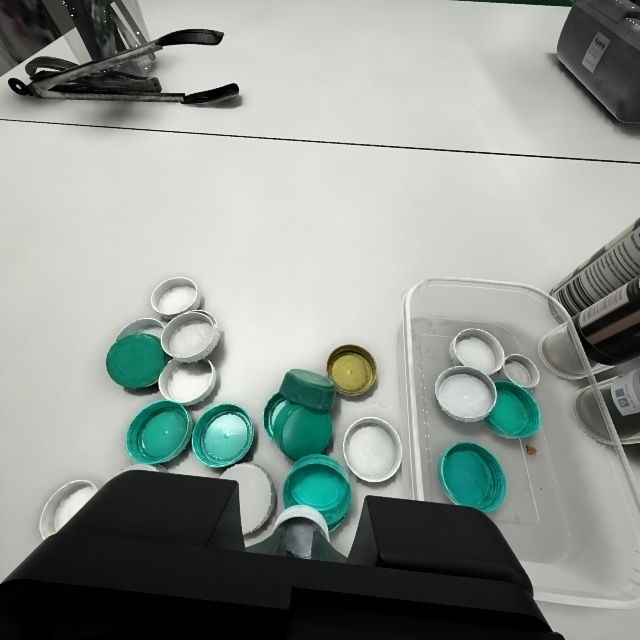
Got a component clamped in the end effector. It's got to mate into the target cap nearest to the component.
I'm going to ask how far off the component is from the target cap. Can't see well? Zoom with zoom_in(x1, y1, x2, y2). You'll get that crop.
zoom_in(220, 430, 390, 600)
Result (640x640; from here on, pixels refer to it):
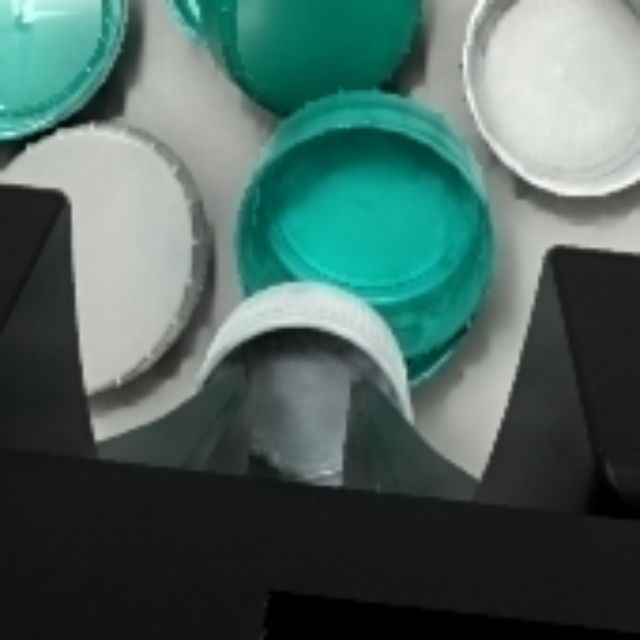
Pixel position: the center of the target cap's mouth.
[363, 247]
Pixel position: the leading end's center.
[306, 376]
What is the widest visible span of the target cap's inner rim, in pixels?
248 px
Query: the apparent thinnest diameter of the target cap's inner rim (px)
226 px
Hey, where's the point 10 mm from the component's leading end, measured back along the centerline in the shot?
[298, 436]
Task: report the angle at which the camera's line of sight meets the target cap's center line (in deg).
39°
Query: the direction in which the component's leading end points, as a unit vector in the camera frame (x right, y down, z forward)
[0.04, 0.02, 1.00]
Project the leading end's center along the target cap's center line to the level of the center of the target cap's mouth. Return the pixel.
[328, 226]
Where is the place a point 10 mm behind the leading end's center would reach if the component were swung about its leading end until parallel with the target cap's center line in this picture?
[296, 446]
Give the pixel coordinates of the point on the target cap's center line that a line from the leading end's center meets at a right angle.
[348, 401]
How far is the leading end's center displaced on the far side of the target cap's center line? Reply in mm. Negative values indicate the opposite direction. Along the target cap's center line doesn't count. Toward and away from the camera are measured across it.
-2.7
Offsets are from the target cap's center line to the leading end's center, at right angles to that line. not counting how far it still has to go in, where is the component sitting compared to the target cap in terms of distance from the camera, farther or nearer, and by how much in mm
nearer, 2.7 mm
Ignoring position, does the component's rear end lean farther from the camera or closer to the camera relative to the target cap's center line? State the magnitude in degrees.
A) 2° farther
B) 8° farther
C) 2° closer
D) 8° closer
D
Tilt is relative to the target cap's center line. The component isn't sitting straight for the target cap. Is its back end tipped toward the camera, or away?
Toward
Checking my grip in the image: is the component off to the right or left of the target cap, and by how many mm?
Left, 5.8 mm
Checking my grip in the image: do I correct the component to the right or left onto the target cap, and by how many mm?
Right, 5.8 mm
